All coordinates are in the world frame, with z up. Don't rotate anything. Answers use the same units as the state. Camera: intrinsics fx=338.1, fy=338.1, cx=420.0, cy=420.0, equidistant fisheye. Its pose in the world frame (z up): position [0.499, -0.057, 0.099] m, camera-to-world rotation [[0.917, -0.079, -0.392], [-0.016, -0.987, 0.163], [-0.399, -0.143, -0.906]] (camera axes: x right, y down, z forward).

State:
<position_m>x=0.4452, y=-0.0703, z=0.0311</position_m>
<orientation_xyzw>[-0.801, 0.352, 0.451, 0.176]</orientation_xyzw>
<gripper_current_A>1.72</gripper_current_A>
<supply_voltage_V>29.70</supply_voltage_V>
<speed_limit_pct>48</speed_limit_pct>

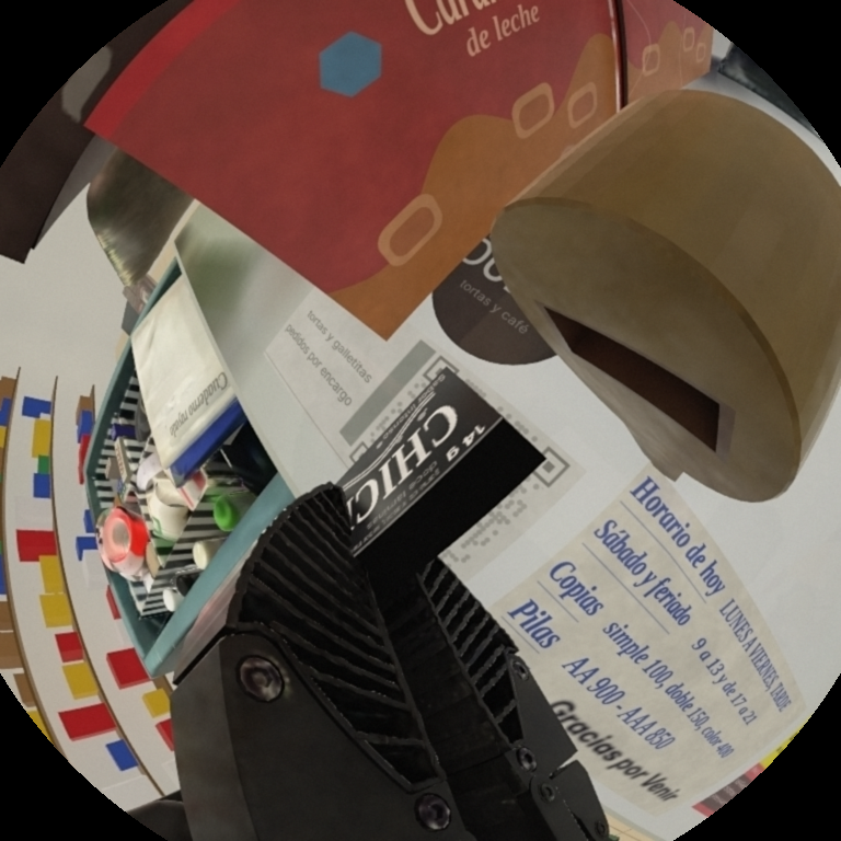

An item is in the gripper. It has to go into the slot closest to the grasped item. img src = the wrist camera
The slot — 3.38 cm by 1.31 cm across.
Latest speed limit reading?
48%
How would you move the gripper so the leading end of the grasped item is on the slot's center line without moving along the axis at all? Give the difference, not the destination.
x=0.0108, y=-0.0123, z=0.0147
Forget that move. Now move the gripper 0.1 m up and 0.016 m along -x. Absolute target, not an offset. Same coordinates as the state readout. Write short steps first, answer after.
Now at x=0.4452, y=-0.0703, z=0.0311
Move by x=-0.0160, y=0.0000, z=0.1000
x: 0.4452 - 0.0160 = 0.4292
y: -0.0703 + 0.0000 = -0.0703
z: 0.0311 + 0.1000 = 0.1311
=> x=0.4292, y=-0.0703, z=0.1311
